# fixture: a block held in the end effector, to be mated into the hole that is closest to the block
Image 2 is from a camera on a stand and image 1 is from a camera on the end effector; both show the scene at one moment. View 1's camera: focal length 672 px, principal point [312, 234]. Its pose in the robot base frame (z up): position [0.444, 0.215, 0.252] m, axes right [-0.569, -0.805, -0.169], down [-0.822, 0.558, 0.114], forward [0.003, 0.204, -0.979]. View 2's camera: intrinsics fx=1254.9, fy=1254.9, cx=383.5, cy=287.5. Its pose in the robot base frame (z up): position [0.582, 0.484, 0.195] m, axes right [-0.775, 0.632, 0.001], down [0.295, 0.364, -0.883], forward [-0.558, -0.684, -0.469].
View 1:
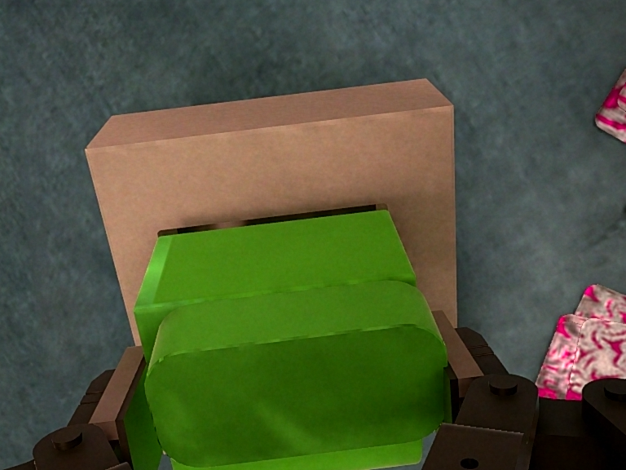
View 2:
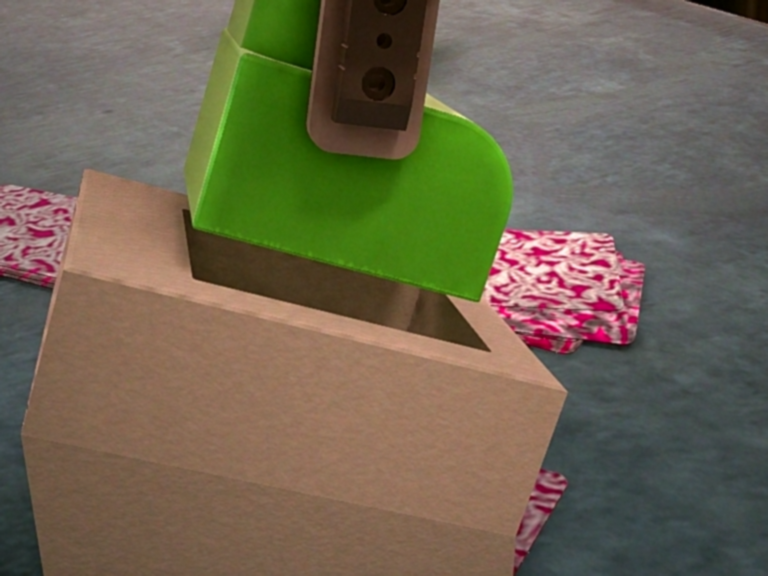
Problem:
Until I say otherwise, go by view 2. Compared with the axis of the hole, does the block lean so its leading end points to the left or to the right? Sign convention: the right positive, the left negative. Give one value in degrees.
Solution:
0
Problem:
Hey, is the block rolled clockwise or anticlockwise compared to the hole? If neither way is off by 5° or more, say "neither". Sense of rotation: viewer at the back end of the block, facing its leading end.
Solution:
neither
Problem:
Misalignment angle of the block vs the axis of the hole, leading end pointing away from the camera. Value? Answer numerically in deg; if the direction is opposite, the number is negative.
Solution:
0
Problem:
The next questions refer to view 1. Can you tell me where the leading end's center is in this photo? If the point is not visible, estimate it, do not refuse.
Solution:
[287, 323]
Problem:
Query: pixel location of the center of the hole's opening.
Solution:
[286, 318]
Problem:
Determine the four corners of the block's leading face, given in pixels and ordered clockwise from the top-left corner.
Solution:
[156, 235], [388, 208], [399, 399], [198, 424]
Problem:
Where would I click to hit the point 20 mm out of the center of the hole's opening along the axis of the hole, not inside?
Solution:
[288, 357]
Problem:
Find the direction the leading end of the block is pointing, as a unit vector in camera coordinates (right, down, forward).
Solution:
[-0.06, -0.42, 0.90]
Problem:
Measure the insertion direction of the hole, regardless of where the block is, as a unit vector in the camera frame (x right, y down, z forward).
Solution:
[-0.06, -0.42, 0.91]
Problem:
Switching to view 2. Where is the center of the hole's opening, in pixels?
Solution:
[325, 275]
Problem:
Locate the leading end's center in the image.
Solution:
[320, 232]
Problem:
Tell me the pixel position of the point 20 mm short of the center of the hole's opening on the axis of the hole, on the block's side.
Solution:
[351, 193]
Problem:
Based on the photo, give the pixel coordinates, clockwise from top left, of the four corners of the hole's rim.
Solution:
[181, 208], [428, 272], [493, 353], [192, 279]
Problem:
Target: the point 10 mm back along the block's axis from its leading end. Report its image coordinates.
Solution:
[333, 191]
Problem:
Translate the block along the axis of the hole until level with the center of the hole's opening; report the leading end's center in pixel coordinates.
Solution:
[309, 270]
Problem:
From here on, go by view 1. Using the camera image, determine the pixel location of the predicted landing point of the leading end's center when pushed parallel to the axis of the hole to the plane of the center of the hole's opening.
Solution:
[286, 306]
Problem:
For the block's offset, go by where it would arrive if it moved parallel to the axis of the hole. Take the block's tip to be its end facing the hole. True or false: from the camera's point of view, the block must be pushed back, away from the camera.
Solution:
True
